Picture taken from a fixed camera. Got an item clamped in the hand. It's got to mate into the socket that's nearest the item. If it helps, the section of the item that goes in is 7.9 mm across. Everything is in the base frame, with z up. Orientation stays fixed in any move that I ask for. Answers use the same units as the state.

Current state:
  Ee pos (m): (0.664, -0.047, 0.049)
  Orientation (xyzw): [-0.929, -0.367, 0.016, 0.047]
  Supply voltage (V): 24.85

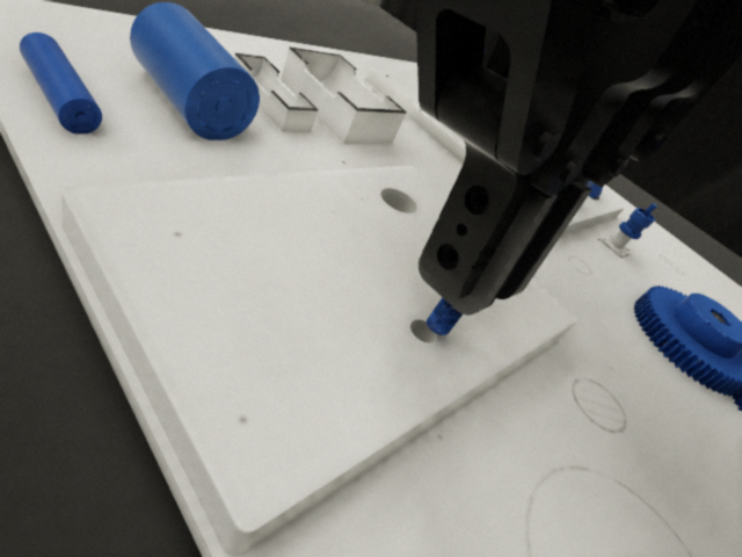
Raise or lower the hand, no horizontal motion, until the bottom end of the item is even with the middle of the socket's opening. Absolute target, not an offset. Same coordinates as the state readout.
(0.664, -0.047, 0.046)
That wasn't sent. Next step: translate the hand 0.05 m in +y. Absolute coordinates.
(0.664, 0.003, 0.049)
